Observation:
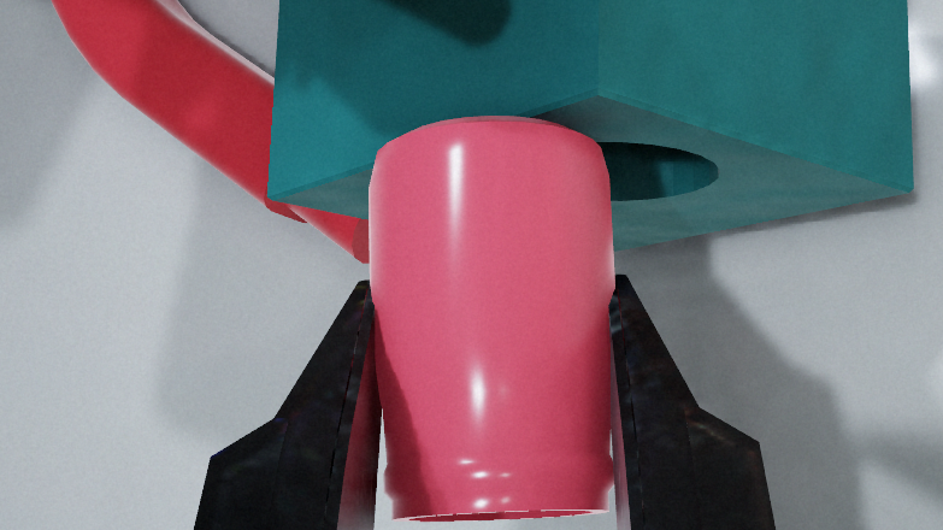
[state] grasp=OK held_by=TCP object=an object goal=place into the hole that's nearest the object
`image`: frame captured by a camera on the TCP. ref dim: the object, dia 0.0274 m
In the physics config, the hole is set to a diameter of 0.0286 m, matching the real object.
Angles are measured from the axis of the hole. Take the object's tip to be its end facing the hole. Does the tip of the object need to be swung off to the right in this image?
Yes.
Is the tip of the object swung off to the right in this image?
No.
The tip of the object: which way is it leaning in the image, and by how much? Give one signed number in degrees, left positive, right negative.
4°
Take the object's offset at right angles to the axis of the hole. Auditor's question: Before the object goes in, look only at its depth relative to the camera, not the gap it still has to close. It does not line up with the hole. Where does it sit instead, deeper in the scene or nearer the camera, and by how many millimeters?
Nearer the camera, 17.5 mm
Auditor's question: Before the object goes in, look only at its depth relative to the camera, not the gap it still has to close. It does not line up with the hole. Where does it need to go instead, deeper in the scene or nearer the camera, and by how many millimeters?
Deeper in the scene, 17.5 mm
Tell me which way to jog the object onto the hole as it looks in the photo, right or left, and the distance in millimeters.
Right, 14.5 millimeters
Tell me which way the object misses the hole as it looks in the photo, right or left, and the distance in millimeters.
Left, 14.5 millimeters
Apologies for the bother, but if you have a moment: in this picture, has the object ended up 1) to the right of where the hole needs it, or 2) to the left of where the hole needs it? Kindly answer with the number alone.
2
